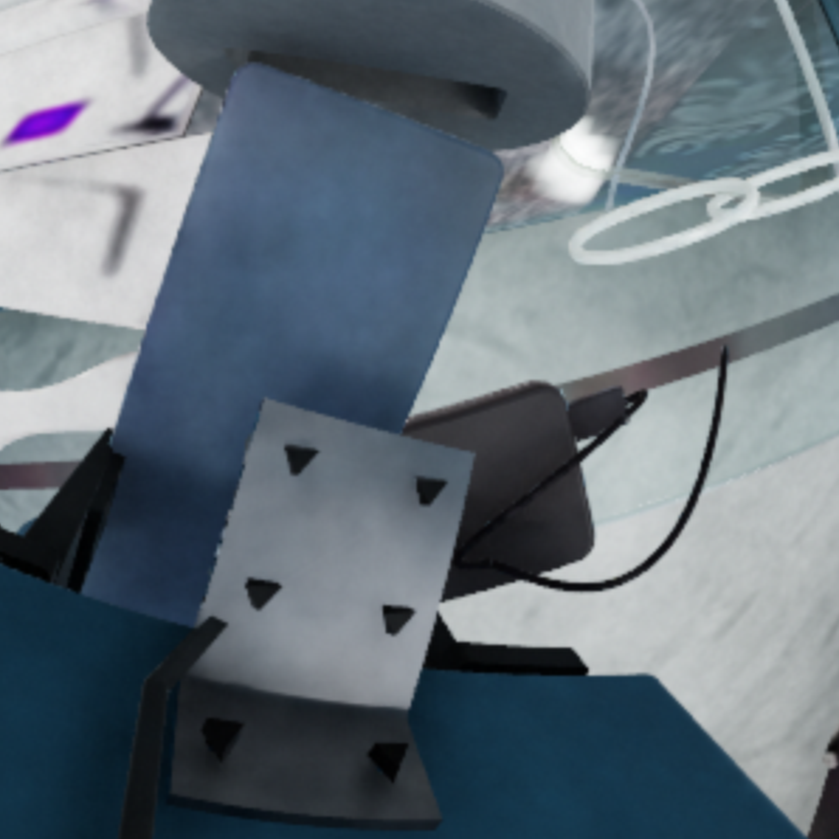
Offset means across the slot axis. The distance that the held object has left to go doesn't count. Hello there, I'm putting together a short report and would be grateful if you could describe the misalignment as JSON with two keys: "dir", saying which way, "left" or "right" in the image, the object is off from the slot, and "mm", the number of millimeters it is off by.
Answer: {"dir": "right", "mm": 3.3}

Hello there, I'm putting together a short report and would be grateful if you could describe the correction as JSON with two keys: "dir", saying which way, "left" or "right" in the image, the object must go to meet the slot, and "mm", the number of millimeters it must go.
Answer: {"dir": "left", "mm": 3.3}

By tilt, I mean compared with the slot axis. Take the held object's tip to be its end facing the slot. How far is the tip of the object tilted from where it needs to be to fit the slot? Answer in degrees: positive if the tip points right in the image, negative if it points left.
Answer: +9°

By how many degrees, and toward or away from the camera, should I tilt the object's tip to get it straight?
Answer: 13 degrees, away from the camera.

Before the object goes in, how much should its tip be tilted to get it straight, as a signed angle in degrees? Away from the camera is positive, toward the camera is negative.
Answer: +13°
